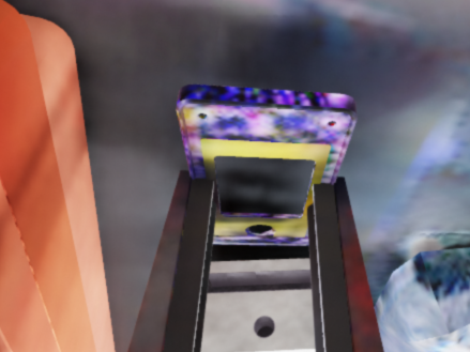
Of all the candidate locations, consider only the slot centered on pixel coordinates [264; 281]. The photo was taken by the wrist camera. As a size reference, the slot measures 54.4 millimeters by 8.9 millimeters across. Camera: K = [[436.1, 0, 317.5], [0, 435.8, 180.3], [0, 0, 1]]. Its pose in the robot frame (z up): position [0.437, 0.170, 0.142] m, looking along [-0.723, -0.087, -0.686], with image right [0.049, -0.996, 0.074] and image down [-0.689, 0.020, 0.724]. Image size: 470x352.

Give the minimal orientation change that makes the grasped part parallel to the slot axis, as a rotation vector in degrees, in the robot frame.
[-1, 1, 4]

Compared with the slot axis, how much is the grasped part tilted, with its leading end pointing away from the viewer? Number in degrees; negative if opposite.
1.7

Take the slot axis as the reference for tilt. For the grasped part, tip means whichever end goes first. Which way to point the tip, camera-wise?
Toward the camera.

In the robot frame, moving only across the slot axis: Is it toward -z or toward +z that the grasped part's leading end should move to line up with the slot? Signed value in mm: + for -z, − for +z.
-19.7

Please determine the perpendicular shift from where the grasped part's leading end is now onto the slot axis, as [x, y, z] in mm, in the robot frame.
[-4.2, -2.1, 19.7]

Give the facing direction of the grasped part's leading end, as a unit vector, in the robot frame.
[-0.97, 0.07, -0.23]

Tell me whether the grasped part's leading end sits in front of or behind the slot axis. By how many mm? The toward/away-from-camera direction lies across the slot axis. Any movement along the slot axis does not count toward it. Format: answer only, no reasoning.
20.3 mm behind

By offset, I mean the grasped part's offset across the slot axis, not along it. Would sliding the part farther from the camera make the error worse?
Yes
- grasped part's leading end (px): [259, 239]
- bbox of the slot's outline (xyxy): [204, 269, 323, 293]
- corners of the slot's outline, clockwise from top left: [205, 274], [322, 269], [323, 288], [204, 293]
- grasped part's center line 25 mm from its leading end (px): [261, 217]
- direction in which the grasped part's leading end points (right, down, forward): [-0.14, 0.50, 0.85]
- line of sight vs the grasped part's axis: 22.7°
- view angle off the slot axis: 18.8°
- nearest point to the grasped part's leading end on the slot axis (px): [264, 279]
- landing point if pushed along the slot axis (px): [260, 241]
